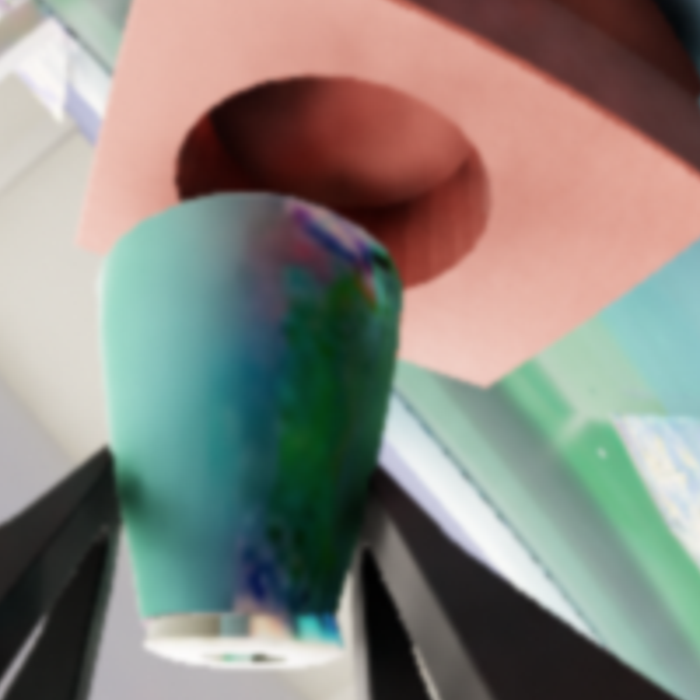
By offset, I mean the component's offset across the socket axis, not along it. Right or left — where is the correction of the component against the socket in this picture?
Right
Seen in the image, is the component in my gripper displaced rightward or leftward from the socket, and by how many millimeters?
Leftward, 13 mm
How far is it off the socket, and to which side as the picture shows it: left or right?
13 mm to the left
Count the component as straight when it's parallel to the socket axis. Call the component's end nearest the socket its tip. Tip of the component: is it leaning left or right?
Left.
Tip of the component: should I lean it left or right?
Right.
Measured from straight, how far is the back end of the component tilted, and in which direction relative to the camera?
5°, toward the camera
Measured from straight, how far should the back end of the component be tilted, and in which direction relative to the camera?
5°, away from the camera
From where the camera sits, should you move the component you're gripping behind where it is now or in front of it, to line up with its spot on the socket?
In front
